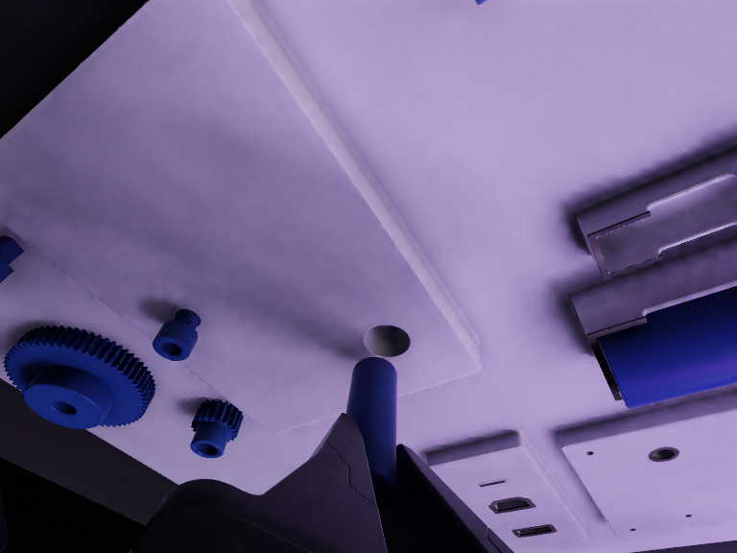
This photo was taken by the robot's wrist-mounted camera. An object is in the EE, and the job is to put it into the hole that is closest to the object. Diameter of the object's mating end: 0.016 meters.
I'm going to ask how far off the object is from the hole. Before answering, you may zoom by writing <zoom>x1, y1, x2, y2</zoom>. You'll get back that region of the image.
<zoom>220, 283, 490, 553</zoom>
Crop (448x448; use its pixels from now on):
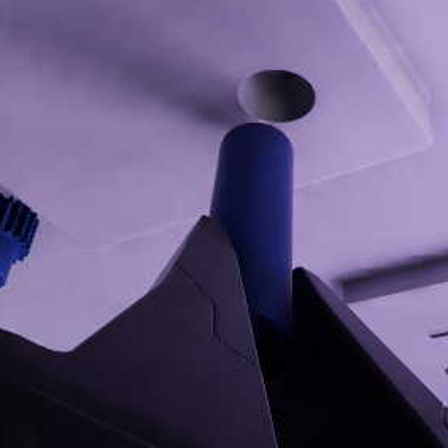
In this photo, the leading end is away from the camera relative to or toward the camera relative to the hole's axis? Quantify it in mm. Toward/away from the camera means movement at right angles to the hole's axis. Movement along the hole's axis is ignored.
away, 6.5 mm
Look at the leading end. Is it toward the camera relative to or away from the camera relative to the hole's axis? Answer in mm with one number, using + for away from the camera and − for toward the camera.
6.5
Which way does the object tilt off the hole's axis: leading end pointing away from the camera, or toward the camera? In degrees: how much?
away, 15°
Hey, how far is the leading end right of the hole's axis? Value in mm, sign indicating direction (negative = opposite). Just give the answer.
-3.5
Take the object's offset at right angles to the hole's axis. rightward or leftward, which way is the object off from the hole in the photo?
leftward
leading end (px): (256, 152)
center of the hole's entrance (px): (276, 97)
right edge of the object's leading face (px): (293, 155)
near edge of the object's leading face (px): (258, 121)
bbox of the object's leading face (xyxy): [219, 121, 293, 182]
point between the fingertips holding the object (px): (253, 262)
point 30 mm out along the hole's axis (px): (269, 216)
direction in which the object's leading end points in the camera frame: [0.07, -0.41, 0.91]
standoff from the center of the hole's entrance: 10.2 mm
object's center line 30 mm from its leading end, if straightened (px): (245, 284)
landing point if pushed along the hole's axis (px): (259, 115)
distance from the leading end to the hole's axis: 7.4 mm
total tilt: 15°
